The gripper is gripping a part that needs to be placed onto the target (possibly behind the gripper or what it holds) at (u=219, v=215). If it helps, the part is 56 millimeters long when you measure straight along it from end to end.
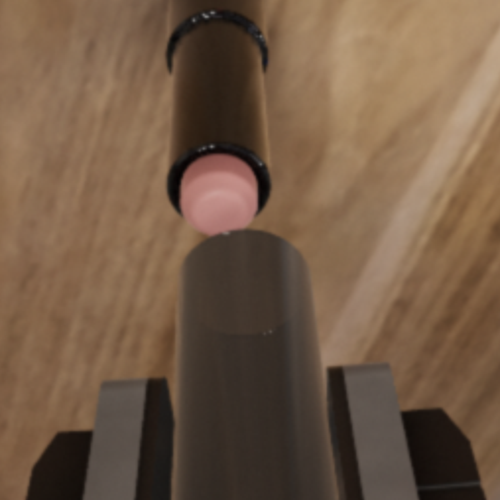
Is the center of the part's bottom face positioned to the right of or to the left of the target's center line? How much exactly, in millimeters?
3.2 mm right
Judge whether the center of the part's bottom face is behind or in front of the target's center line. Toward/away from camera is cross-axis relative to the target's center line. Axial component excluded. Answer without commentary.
behind
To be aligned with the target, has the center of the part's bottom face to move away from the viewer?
no
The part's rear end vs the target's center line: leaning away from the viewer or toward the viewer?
toward
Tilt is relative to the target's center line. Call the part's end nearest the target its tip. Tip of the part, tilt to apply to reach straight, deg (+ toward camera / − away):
4°
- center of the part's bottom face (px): [243, 284]
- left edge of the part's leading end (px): [176, 286]
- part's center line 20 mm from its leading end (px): [248, 381]
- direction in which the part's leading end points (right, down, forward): [-0.02, -0.60, 0.80]
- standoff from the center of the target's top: 13.5 mm
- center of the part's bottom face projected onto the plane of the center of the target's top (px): [241, 226]
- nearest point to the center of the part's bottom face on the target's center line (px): [220, 273]
